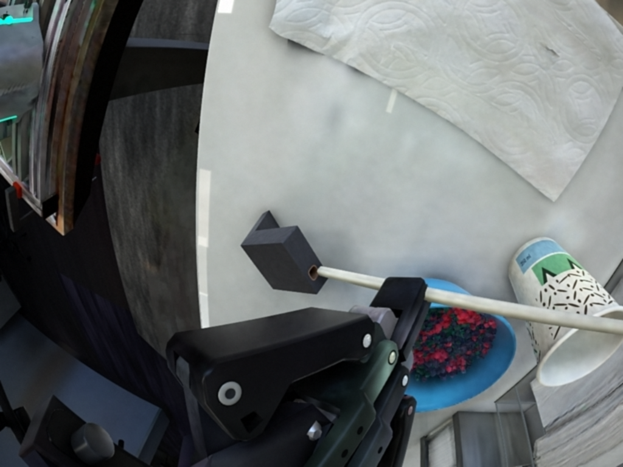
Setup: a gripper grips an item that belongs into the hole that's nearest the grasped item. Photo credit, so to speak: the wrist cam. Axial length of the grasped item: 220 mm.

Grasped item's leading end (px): (320, 270)
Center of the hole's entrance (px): (313, 272)
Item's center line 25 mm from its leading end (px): (345, 276)
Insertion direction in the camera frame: [-0.71, 0.06, 0.70]
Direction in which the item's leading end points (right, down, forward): [-0.57, -0.04, 0.82]
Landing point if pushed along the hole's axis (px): (317, 270)
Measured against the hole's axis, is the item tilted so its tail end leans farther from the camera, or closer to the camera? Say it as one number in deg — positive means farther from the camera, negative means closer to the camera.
-9.4
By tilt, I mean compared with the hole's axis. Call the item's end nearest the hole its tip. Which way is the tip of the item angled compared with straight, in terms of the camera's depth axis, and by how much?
Away from the camera, 9.4°
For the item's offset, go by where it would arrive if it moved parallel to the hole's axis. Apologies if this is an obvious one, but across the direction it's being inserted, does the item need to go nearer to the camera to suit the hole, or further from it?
nearer
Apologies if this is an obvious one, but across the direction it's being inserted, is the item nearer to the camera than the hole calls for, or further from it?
further
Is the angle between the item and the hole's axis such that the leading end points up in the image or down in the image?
Up
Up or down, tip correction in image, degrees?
Down 7.0°
